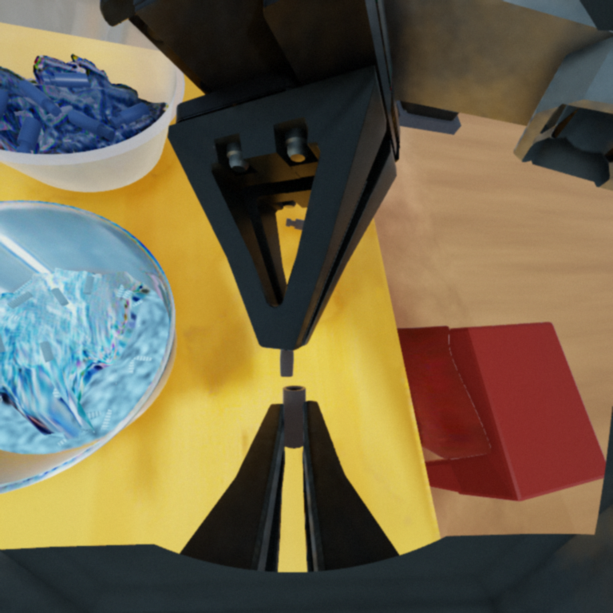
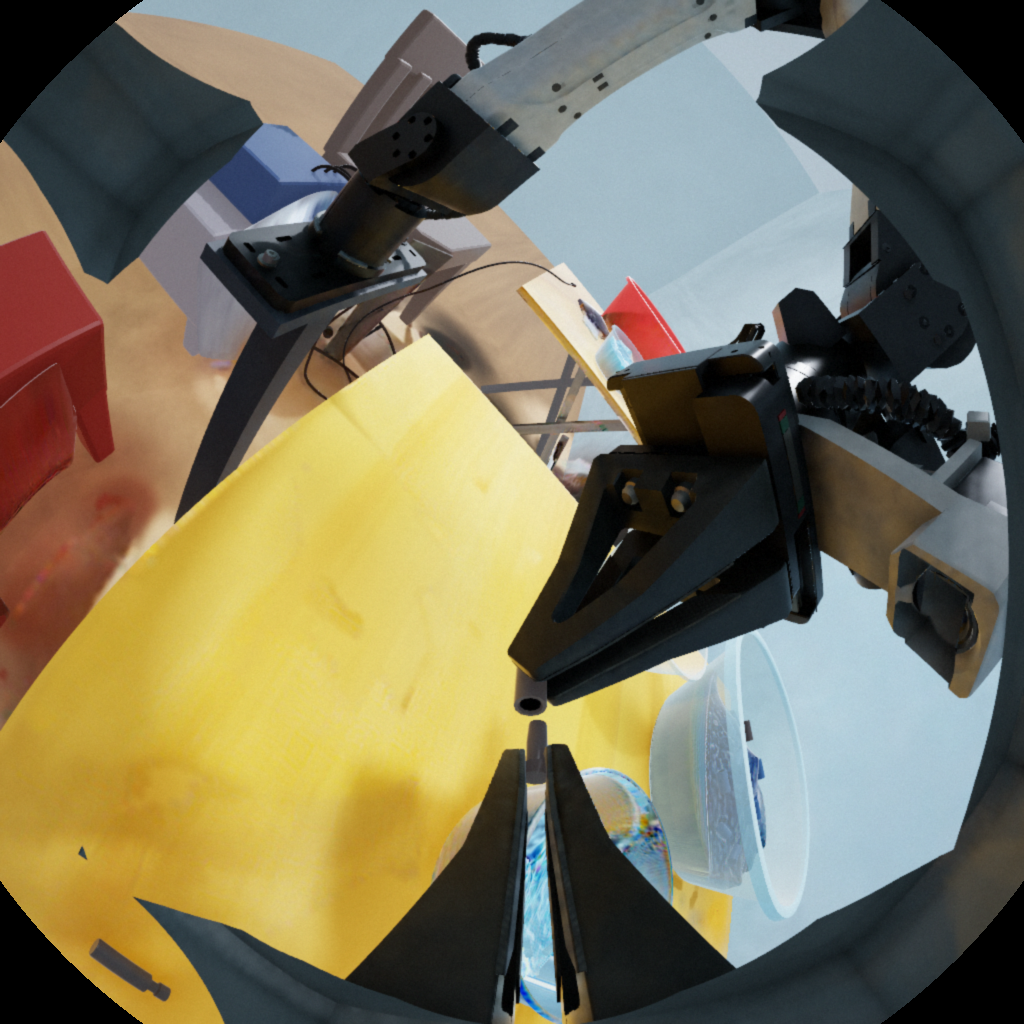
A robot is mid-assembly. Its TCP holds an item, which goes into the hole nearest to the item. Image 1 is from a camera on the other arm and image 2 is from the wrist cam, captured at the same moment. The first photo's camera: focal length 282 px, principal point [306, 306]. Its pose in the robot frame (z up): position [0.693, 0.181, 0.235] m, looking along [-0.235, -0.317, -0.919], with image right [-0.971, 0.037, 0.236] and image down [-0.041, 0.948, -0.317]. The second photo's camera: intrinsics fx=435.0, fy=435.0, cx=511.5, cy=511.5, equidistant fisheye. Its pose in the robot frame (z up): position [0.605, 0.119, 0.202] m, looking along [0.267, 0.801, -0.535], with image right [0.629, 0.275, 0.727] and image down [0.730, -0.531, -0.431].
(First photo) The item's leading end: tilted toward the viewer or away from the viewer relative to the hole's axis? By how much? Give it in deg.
0 degrees

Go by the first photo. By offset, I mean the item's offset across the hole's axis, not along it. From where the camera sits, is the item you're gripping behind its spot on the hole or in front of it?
In front

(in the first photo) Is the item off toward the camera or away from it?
toward

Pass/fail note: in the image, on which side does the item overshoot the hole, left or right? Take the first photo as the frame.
Left

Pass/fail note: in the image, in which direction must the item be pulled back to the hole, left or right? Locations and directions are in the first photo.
Right
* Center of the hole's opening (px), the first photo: [294, 388]
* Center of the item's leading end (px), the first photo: [286, 375]
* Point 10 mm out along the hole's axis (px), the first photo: [294, 360]
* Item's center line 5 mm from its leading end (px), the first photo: [286, 362]
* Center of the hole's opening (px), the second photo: [530, 706]
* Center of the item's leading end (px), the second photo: [537, 724]
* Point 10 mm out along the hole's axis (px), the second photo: [528, 736]
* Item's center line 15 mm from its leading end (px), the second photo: [535, 774]
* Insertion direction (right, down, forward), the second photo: [0.08, -0.41, 0.91]
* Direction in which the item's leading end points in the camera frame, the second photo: [0.07, -0.42, 0.90]
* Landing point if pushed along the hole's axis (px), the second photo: [538, 711]
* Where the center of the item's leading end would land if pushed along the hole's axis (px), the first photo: [286, 388]

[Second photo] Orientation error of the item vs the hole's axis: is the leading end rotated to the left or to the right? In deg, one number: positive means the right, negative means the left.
0
